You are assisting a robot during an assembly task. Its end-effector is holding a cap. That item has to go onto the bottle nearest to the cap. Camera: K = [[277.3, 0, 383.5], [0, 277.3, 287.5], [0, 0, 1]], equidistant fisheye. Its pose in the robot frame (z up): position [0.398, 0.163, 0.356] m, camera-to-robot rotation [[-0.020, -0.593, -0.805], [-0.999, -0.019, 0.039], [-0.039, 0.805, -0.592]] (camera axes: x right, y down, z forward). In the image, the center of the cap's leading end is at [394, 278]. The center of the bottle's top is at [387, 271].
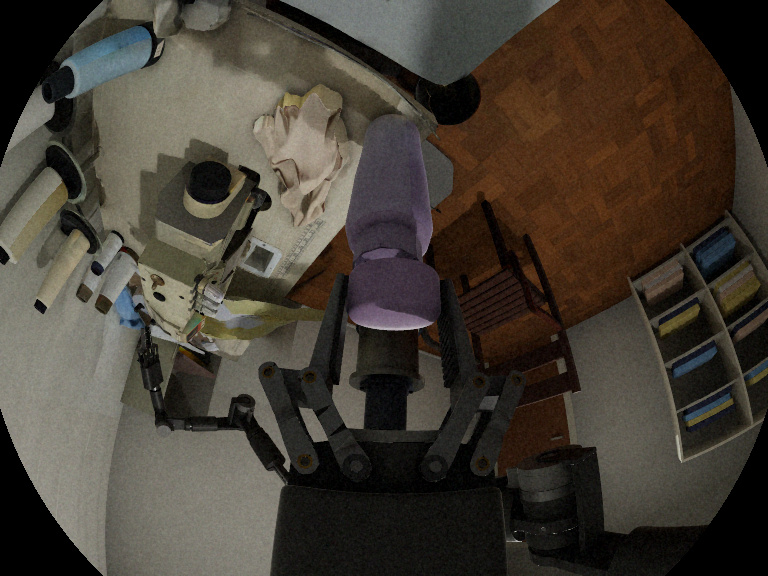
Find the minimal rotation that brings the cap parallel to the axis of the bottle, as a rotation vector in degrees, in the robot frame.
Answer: [0, 14, 0]
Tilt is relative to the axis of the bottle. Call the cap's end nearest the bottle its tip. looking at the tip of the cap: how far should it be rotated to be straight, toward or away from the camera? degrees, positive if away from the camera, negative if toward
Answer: +14°
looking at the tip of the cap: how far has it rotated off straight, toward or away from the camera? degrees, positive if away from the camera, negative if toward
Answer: -14°
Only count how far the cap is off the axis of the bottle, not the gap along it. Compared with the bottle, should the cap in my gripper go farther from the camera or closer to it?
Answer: It should go farther from the camera.
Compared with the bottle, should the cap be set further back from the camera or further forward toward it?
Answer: Further back
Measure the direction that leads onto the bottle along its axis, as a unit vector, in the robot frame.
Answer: [0.00, 0.00, -1.00]
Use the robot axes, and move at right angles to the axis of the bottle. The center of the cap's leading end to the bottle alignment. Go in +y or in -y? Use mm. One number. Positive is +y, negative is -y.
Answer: 4.9
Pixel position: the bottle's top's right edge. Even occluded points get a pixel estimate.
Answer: [422, 272]
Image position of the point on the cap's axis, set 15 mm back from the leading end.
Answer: [393, 301]
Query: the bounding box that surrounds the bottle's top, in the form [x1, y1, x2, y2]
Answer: [352, 246, 422, 292]
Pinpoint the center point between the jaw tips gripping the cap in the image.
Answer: [393, 283]
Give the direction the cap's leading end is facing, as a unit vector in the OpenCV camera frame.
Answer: [0.03, -0.92, 0.38]
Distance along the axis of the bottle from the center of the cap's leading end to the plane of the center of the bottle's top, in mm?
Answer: 16.0 mm
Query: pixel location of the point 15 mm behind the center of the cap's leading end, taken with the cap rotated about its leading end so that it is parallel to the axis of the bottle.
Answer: [393, 298]
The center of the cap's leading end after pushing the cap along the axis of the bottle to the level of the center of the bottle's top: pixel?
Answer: [394, 259]
